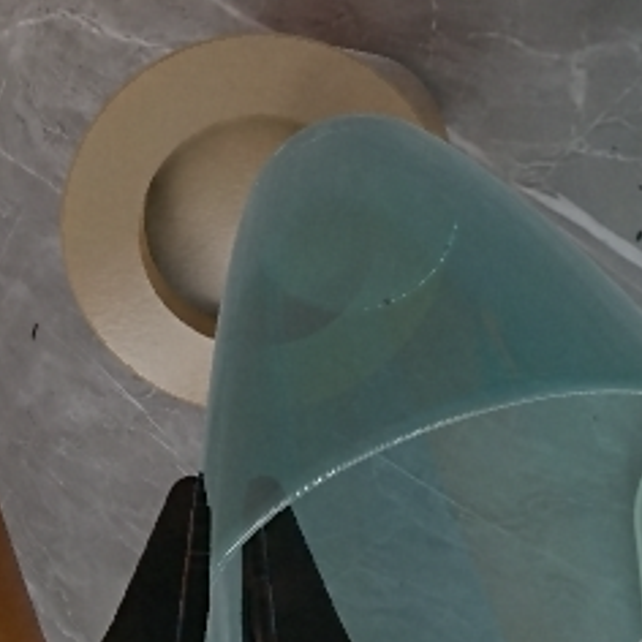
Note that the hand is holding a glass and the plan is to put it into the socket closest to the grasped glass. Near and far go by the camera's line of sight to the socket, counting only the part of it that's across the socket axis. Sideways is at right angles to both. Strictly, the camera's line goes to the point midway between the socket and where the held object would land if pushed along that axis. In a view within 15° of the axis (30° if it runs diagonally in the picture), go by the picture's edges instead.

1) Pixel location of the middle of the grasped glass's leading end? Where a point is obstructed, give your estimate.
(355, 216)
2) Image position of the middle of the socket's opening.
(259, 235)
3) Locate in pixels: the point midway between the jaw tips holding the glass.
(219, 511)
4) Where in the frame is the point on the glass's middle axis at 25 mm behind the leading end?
(374, 266)
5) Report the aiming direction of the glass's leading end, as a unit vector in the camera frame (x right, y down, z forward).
[-0.02, -0.46, 0.89]
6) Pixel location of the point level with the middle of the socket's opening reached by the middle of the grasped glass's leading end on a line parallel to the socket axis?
(348, 207)
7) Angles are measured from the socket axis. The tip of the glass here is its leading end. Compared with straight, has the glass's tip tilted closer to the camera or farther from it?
Closer to the camera.
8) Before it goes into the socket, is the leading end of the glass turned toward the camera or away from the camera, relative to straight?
toward
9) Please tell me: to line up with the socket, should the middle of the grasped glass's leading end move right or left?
left
